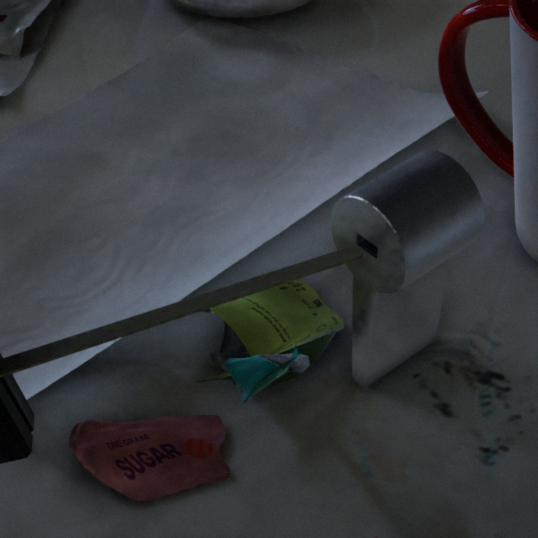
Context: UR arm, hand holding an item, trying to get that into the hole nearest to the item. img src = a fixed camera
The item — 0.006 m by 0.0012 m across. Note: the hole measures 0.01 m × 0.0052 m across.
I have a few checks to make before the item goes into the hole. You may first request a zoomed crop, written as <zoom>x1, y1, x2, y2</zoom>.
<zoom>300, 220, 410, 330</zoom>
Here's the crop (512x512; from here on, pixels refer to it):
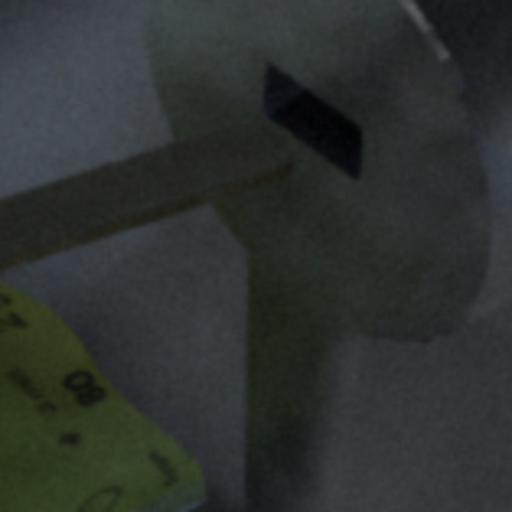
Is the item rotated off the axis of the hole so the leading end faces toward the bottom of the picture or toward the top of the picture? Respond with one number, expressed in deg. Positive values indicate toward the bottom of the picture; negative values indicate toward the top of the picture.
10.7
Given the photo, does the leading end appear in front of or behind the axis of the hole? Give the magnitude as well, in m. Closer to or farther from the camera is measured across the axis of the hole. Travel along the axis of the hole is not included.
Behind, 0.0030 m
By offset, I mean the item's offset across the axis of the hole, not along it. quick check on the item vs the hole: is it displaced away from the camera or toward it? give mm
away from the camera, 3.0 mm
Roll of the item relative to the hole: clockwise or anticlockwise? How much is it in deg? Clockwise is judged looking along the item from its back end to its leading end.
Clockwise, 0.5 degrees
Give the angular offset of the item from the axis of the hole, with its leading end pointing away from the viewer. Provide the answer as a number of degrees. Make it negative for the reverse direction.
5.3
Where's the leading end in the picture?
(278, 144)
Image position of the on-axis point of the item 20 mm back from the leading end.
(63, 214)
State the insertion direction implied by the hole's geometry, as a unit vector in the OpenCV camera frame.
[0.75, -0.45, 0.48]
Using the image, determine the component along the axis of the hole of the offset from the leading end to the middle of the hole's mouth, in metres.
0.0016 m
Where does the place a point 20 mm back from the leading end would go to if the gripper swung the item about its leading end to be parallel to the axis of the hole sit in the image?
(75, 268)
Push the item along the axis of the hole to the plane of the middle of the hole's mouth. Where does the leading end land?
(294, 134)
